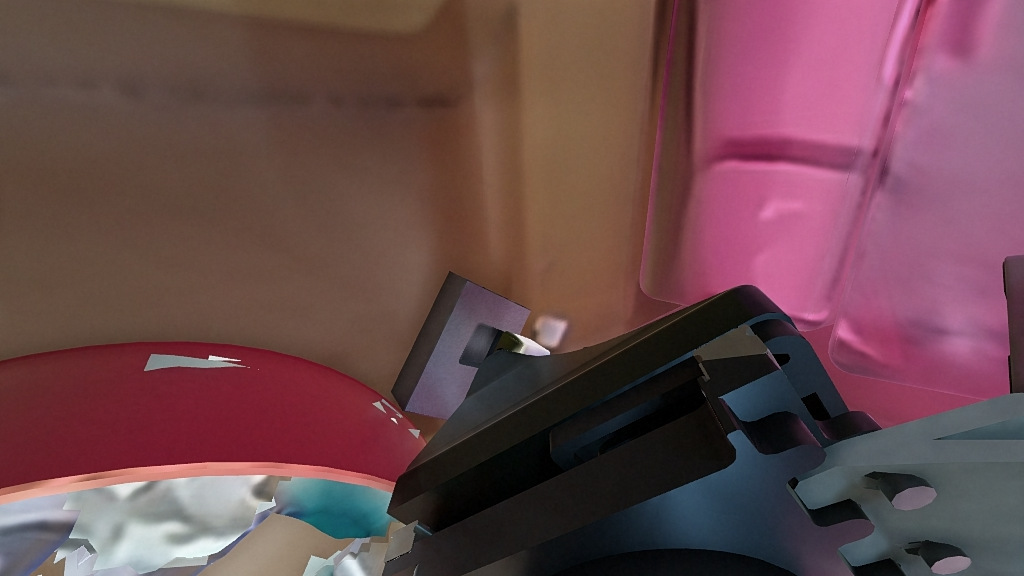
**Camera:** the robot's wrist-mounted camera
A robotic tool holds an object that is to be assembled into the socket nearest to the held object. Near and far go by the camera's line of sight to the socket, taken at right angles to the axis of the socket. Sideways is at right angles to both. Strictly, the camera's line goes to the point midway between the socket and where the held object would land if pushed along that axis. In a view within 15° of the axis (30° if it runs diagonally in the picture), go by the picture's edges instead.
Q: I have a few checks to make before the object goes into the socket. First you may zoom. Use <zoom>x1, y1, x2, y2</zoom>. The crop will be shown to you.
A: <zoom>440, 290, 550, 400</zoom>
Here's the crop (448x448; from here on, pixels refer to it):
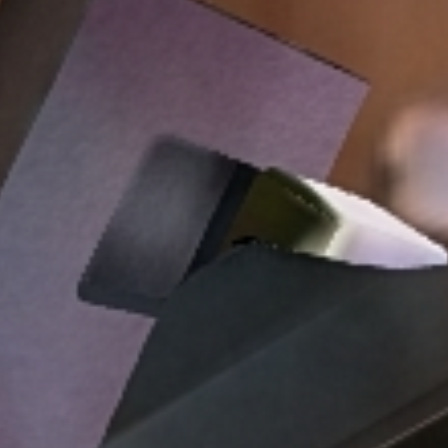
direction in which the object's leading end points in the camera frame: [-0.57, -0.27, 0.78]
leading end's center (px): [279, 269]
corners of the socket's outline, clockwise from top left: [154, 125], [277, 175], [199, 337], [72, 297]
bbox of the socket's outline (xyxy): [72, 125, 277, 337]
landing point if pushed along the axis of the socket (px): [198, 211]

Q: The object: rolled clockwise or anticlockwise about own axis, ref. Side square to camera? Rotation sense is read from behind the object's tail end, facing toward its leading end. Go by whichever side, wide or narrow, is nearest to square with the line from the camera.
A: anticlockwise
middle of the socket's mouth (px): [177, 234]
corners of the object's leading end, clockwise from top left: [263, 158], [377, 204], [294, 373], [174, 338]

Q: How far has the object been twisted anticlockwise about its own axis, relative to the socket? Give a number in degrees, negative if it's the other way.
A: 0.2
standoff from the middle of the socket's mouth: 20 mm

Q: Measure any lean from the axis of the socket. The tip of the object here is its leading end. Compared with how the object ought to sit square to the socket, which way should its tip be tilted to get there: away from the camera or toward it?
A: Away from the camera
